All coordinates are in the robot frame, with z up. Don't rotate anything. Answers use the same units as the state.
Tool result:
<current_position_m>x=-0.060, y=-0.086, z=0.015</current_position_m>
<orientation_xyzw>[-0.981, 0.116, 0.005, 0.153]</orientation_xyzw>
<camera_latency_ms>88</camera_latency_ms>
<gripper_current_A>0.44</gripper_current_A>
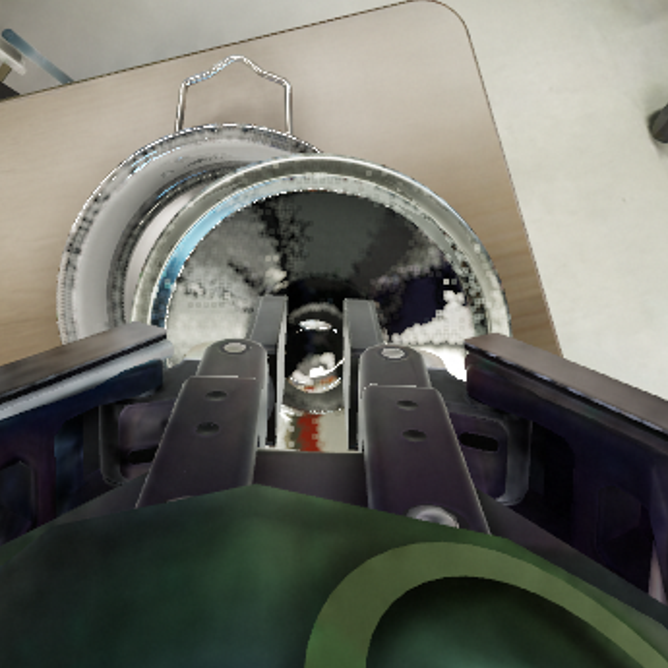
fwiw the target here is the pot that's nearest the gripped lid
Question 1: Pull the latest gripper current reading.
0.44 A
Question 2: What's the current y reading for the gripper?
-0.086
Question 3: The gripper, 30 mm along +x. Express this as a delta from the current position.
x=0.030, y=0.000, z=0.000
